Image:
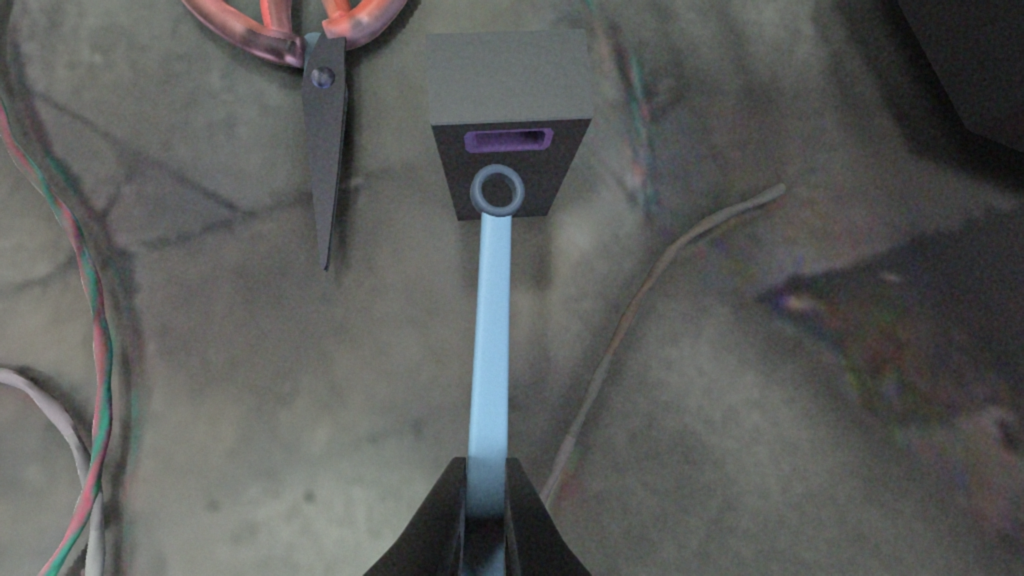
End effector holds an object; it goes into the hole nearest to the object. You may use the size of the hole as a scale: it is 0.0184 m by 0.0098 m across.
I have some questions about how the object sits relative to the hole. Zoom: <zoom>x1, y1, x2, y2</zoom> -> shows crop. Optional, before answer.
<zoom>300, 40, 640, 380</zoom>
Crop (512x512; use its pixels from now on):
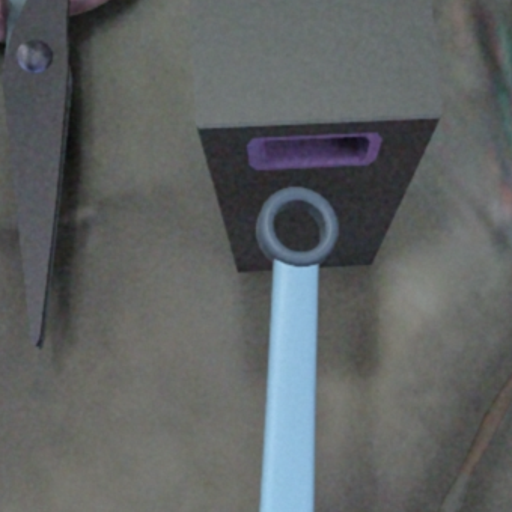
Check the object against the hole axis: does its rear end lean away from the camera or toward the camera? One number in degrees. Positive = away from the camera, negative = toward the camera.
0
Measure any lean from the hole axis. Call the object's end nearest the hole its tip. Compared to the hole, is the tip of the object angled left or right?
Right.
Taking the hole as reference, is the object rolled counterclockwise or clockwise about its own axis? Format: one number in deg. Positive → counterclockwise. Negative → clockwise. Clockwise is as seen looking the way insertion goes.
-11
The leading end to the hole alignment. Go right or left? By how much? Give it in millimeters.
Right, 3.1 mm
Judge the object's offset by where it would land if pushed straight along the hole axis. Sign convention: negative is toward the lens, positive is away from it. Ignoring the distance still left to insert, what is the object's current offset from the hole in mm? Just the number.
1.9
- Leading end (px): [298, 190]
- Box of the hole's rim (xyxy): [258, 135, 371, 167]
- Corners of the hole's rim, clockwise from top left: [258, 141], [371, 135], [364, 162], [260, 167]
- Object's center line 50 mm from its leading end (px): [287, 485]
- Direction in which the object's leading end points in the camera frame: [0.03, -0.99, 0.10]
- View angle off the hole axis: 64 degrees
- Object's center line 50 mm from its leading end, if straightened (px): [320, 485]
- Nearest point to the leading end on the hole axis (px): [316, 184]
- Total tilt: 6 degrees
